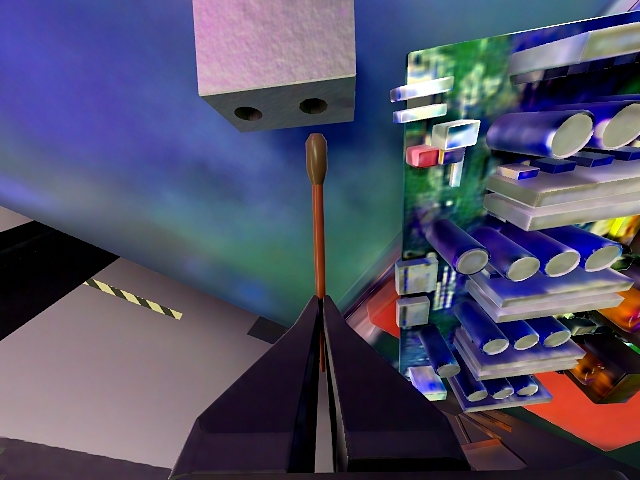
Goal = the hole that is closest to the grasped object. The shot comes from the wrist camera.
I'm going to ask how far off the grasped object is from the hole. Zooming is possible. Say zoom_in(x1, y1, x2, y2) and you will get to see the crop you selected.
zoom_in(240, 70, 390, 220)
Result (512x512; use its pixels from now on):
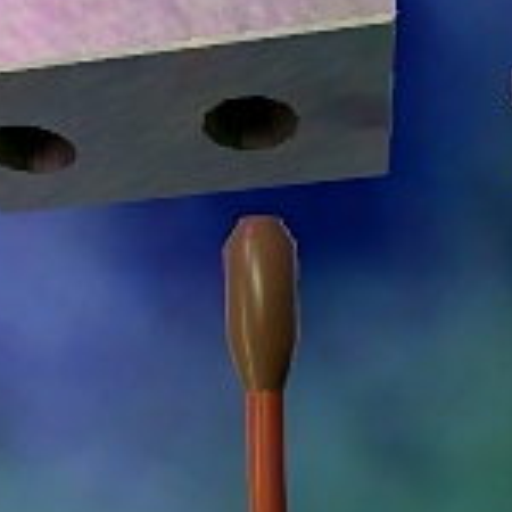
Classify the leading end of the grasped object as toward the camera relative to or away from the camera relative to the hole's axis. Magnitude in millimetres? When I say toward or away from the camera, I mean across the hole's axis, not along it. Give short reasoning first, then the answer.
Leading end at (259, 220), hole at (250, 125)
Gap along the axis ≈ 12.4 mm
Pushed straight in, it lands at (255, 114)
Its miss has a component of 10.9 px toward the camera
Scale that way ≈ 4.62 px/mm
Offset = 10.9 / 4.62 = 2.4 mm
=> toward, 2.4 mm
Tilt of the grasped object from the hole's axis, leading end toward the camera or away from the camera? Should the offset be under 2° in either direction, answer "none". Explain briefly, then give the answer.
If it were straight, the grasped object would be seen about 67° from end-on
It's seen about 79° from end-on
Its back end leans 79 - 67 = 12° away from the camera, so its leading end points toward the camera
=> toward
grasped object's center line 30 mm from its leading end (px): (267, 469)
